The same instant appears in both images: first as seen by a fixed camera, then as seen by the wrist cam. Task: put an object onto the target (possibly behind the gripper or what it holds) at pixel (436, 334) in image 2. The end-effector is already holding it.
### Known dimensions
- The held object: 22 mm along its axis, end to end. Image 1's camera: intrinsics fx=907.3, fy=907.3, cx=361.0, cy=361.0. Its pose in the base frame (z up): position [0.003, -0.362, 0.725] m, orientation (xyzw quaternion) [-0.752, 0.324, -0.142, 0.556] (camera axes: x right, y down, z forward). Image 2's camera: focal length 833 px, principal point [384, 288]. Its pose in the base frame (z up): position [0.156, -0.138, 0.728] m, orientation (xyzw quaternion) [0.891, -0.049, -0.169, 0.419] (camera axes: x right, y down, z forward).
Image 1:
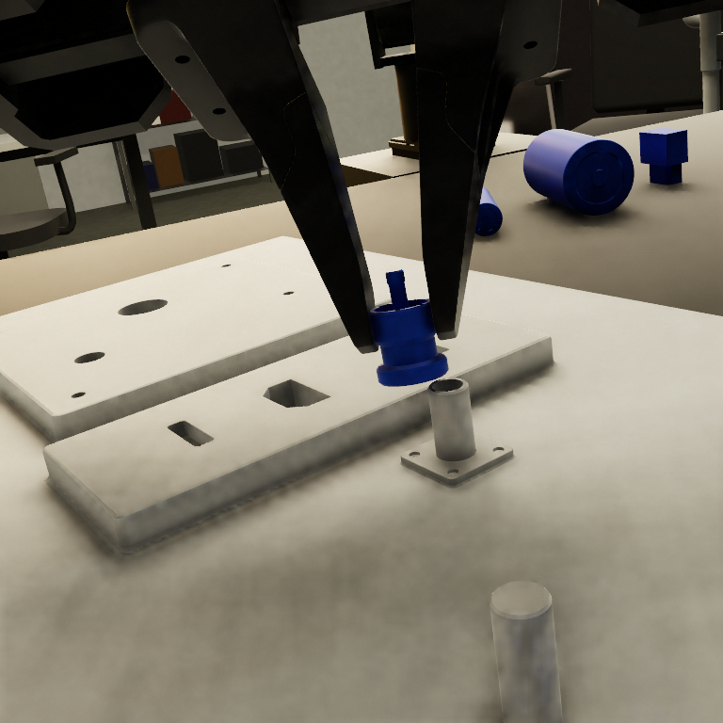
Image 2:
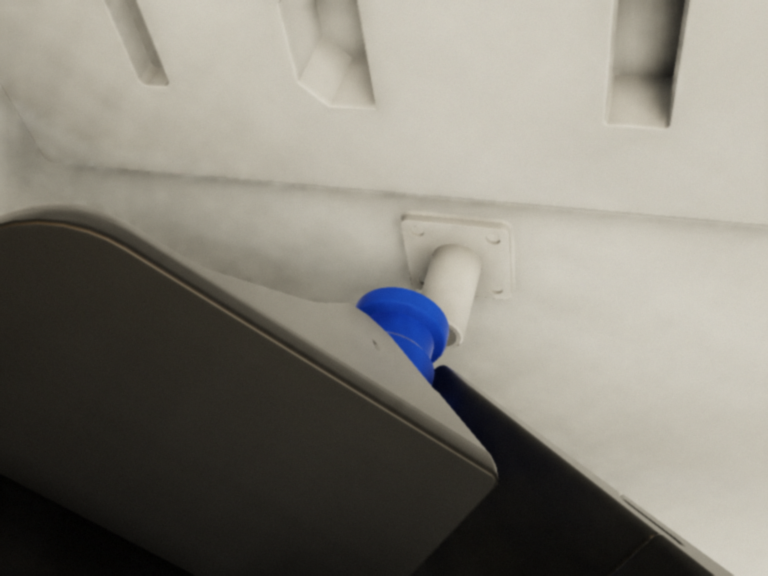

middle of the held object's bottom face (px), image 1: [413, 377]
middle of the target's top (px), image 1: [447, 385]
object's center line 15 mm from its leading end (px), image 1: [400, 305]
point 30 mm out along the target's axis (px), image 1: [429, 240]
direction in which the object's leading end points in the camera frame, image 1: [0.19, 0.96, 0.19]
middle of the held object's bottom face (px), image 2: [401, 321]
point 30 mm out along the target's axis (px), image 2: [385, 515]
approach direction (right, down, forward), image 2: [0.26, -0.76, 0.59]
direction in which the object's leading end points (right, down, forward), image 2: [0.23, -0.66, 0.71]
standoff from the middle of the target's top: 2.1 mm
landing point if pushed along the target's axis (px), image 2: [405, 310]
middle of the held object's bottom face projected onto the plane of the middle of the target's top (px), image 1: [415, 386]
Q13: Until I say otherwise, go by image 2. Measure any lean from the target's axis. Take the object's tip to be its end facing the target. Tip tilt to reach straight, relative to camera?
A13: 9.3° toward the camera.
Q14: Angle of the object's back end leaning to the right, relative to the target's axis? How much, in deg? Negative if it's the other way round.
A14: +0.5
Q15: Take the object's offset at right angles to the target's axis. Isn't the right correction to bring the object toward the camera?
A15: No
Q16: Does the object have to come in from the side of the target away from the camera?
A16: No
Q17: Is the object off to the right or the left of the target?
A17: It's off to the left.
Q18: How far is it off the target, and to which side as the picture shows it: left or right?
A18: 5.6 mm to the left
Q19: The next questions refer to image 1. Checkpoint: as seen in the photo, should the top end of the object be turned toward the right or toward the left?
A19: right
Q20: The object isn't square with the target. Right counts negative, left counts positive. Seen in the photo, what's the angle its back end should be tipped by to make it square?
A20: -2.8°
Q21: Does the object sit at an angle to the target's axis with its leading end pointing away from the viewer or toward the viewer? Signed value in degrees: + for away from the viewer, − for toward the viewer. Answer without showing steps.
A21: -8.8
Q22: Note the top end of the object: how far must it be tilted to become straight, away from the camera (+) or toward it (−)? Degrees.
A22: -8.8°
